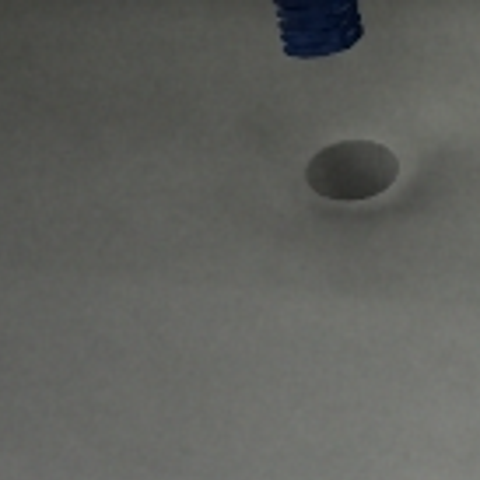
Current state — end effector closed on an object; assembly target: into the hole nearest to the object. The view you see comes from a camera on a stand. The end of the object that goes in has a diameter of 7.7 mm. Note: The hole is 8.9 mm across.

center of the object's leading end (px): (324, 42)
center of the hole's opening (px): (352, 168)
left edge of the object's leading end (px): (282, 50)
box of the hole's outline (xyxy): [307, 139, 397, 198]
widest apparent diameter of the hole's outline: 91 px
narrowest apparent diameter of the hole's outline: 59 px
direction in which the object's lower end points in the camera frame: [0.12, 0.85, 0.51]
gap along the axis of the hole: 20.2 mm
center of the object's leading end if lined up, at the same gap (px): (328, 6)
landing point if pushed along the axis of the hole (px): (348, 204)
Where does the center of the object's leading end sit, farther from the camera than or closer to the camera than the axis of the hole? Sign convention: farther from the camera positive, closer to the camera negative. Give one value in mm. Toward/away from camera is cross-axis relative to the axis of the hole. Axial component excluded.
-5.3
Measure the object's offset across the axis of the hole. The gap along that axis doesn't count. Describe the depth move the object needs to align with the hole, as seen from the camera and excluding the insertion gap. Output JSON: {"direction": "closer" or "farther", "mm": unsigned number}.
{"direction": "farther", "mm": 5.3}
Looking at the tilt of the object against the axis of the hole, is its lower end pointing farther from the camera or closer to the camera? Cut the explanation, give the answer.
closer
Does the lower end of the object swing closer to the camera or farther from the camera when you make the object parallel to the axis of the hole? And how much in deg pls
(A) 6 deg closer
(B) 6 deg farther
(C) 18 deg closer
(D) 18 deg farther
D
